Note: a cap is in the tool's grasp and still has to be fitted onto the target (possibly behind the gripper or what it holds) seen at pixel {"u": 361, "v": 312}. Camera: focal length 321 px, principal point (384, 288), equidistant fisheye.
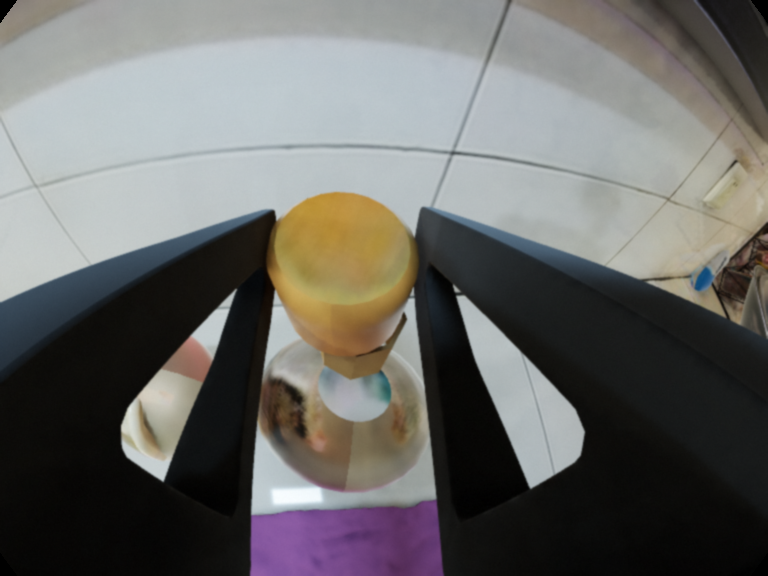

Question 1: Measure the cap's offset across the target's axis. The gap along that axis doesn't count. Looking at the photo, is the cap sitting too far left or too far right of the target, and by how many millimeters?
Too far left, 5.9 mm
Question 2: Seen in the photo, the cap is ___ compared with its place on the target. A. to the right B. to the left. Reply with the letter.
B
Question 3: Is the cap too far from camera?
No
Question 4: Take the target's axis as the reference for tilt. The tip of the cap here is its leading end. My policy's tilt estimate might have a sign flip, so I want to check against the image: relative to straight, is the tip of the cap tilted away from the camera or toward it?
The tip is tilted away from the camera.
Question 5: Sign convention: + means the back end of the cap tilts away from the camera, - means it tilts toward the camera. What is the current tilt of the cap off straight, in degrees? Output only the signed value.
-5
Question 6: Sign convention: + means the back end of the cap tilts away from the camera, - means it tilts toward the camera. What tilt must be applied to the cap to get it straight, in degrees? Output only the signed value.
+5
